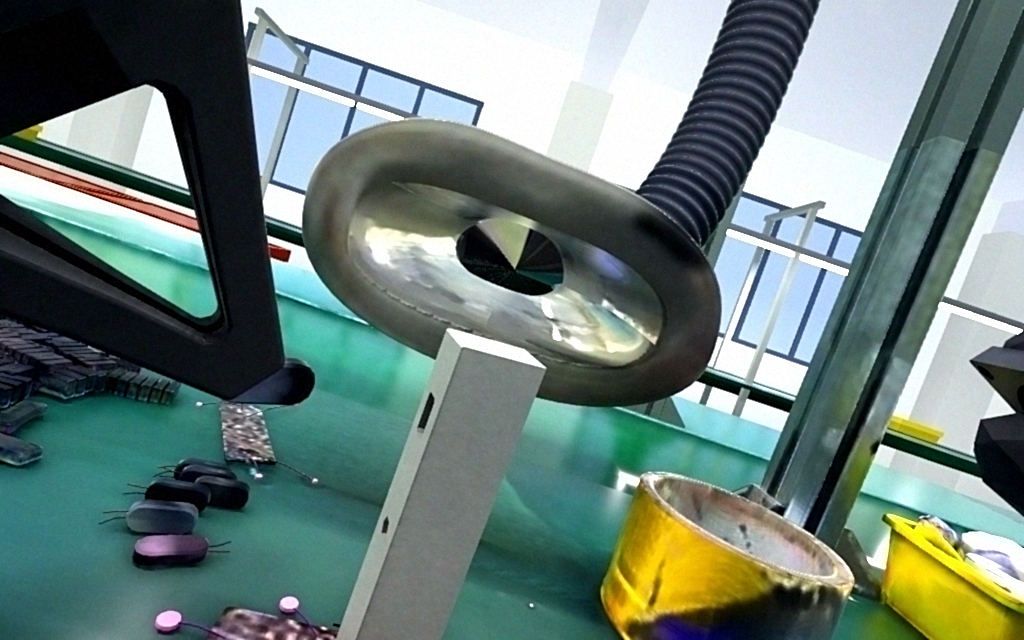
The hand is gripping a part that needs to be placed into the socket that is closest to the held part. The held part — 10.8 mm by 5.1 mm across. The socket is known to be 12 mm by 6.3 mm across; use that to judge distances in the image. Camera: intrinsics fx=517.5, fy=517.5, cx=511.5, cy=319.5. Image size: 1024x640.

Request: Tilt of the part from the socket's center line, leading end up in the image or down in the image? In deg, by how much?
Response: Up, 8.0°
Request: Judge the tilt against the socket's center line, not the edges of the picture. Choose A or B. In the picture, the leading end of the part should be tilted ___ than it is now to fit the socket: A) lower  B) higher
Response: A
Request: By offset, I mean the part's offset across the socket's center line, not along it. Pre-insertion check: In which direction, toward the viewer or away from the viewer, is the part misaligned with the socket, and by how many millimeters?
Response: Away from the viewer, 2.5 mm
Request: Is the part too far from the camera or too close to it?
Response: Too far from the camera, by 2.5 mm.
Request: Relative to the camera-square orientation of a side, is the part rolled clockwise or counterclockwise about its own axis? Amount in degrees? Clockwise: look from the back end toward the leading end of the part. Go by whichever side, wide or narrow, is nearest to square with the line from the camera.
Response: Clockwise, 22.7°
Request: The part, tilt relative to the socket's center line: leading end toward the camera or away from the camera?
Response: Away
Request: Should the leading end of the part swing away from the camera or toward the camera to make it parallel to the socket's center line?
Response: Toward
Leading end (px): (312, 383)
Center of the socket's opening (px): (425, 415)
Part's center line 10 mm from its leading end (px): (269, 380)
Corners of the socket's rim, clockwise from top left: (430, 390), (435, 399), (420, 441), (416, 430)
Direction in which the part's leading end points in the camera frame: [0.75, 0.14, 0.64]
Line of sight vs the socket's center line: 72.1°
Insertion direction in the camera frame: [0.87, 0.27, 0.41]
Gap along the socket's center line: 29.5 mm
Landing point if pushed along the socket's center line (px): (424, 406)
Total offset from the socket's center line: 3.4 mm
